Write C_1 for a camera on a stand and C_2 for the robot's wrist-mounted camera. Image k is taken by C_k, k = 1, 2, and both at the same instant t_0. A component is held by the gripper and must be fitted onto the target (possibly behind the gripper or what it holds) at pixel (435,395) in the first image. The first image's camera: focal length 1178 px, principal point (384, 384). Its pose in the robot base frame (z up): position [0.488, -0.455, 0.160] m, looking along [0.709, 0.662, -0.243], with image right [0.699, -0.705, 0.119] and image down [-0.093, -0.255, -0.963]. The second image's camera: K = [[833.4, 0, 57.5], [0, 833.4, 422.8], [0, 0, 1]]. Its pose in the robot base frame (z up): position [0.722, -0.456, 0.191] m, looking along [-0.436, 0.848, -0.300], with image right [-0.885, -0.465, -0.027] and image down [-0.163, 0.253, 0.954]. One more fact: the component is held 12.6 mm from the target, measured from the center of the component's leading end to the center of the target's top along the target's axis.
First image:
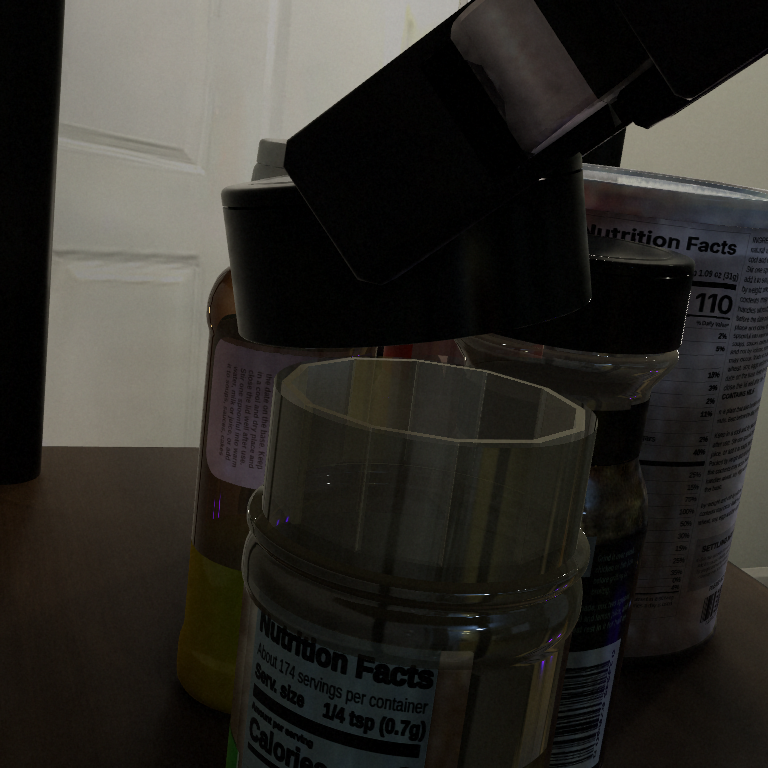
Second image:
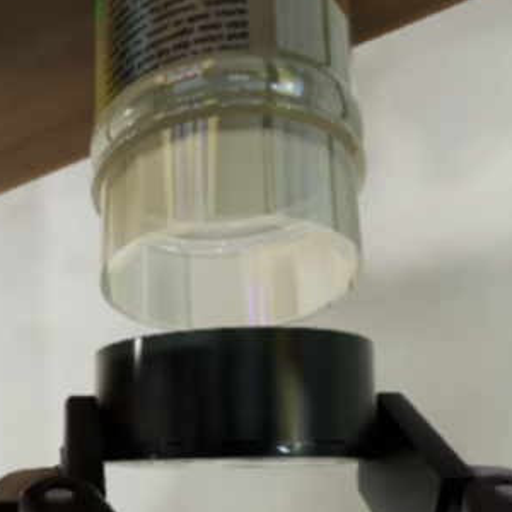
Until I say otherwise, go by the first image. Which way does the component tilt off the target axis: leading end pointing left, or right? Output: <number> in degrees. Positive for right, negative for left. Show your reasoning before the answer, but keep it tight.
Leading end at (414, 312)
10 mm back along its center line: (407, 247)
If it were straight, that would be at (422, 248)
The difference has a component of 14.7 px left
At about 6.56 px/mm, that's 14.7 / 6.56 = 2.2 mm
Its back end leans asin(2.2 / 10) = 13° that way, so its leading end points right
=> 13
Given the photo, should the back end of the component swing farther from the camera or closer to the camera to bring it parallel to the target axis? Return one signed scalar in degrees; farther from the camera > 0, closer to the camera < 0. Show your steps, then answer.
Leading end at (414, 312)
10 mm back along its center line: (407, 247)
If it were straight, that would be at (422, 248)
The difference has a component of 0.2 px farther from the camera
At about 0.86 px/mm, that's 0.2 / 0.86 = 0.2 mm
Its back end leans asin(0.2 / 10) = 1° that way, so its leading end points closer to the camera
=> -1
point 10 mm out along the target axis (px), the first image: (444, 333)
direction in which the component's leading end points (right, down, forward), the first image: [0.10, 0.97, 0.21]
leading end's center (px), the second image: (229, 352)
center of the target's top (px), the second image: (227, 283)
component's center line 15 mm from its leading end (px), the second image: (230, 427)
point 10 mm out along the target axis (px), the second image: (229, 330)
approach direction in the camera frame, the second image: [0.03, -0.95, 0.30]
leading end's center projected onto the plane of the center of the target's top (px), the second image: (226, 295)
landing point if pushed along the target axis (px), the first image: (403, 390)
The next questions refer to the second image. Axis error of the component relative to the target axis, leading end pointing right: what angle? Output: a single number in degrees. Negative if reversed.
1
